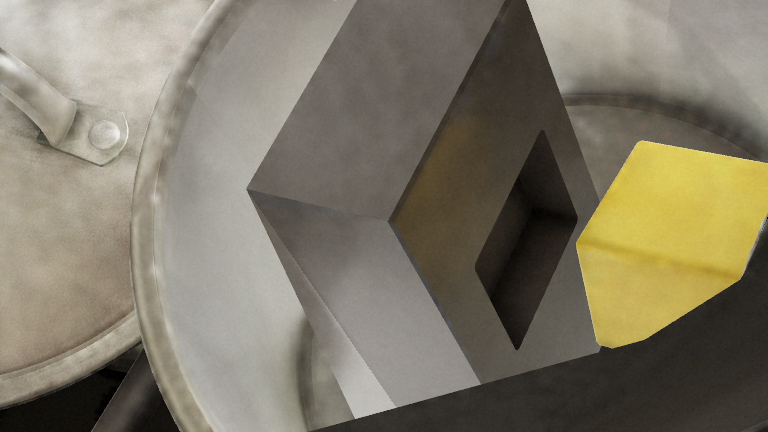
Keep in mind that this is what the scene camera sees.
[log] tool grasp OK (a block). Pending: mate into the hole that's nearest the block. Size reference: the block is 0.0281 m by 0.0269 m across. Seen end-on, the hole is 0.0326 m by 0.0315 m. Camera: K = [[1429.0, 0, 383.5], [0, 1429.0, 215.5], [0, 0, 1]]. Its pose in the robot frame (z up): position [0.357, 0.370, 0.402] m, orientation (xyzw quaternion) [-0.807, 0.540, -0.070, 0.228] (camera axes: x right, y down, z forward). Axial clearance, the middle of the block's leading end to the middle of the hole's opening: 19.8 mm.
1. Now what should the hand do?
Turn the block 11.3 degrees counterclockwise, as seen from its back end. Move the block 3.4 mm down in the image and 6.7 mm away from the camera. Then slide it straight in.

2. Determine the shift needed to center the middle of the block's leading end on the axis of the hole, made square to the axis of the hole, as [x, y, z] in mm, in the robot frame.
[-0.2, -1.8, -7.3]

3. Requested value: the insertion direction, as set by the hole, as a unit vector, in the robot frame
[0.00, 0.97, -0.24]

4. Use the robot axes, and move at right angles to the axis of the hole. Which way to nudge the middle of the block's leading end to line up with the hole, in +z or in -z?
-z

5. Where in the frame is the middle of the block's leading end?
[616, 242]

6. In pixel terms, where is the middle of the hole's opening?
[529, 241]

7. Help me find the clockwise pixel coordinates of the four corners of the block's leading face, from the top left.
[637, 136], [655, 241], [594, 346], [572, 243]

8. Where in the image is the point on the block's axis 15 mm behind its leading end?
[694, 259]

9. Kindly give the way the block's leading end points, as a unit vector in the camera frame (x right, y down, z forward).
[-0.83, -0.19, 0.52]

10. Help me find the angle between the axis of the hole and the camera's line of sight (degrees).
65.9

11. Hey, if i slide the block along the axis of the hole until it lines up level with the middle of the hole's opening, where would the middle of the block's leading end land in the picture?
[519, 220]
